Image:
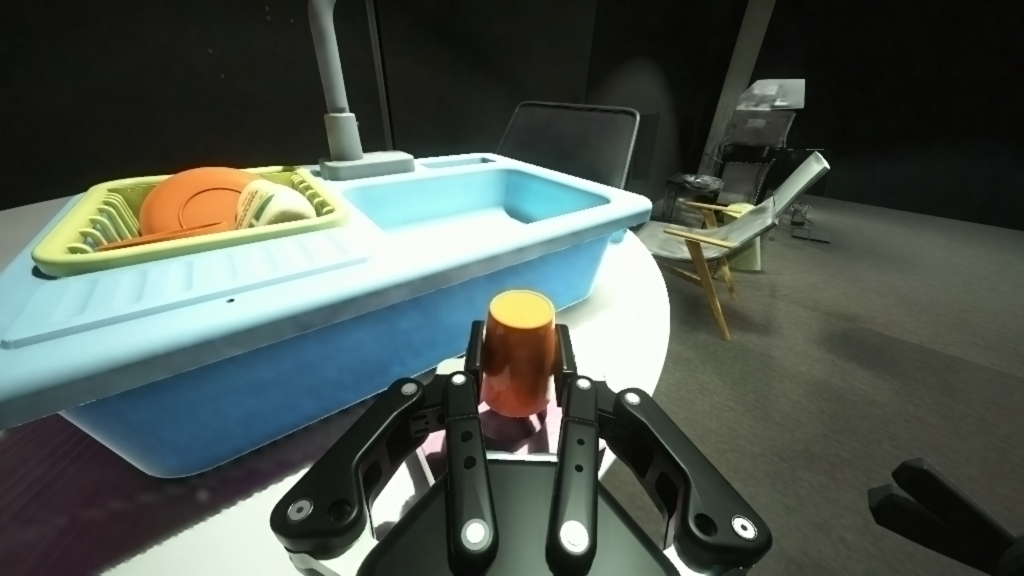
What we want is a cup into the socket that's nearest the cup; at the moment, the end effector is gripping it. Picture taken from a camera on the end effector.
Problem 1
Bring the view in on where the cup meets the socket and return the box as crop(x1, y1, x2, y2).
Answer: crop(440, 270, 650, 480)
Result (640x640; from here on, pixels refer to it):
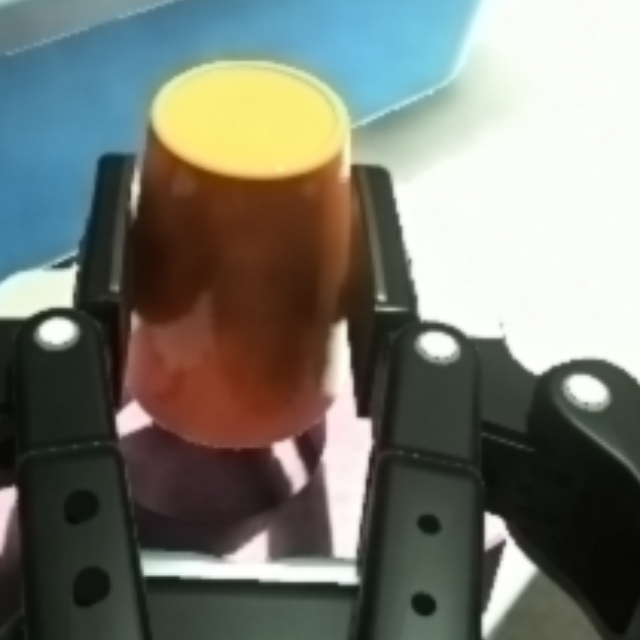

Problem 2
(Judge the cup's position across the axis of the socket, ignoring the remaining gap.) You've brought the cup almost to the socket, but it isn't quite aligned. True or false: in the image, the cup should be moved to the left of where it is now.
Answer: True

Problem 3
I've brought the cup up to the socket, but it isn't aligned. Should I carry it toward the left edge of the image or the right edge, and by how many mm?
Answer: The left edge, 4 mm

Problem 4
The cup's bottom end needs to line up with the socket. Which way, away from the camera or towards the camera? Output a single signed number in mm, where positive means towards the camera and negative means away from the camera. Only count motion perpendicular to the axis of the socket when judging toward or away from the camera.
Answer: 0

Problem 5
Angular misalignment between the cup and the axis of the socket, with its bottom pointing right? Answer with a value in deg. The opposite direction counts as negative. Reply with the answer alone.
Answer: -1
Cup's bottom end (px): (232, 354)
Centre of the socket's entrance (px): (208, 417)
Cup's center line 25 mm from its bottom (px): (240, 250)
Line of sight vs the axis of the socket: 40 degrees
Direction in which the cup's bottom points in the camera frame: [-0.04, 0.85, 0.53]
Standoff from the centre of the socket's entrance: 17 mm
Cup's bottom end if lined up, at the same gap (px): (211, 353)
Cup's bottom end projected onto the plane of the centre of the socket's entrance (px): (229, 418)
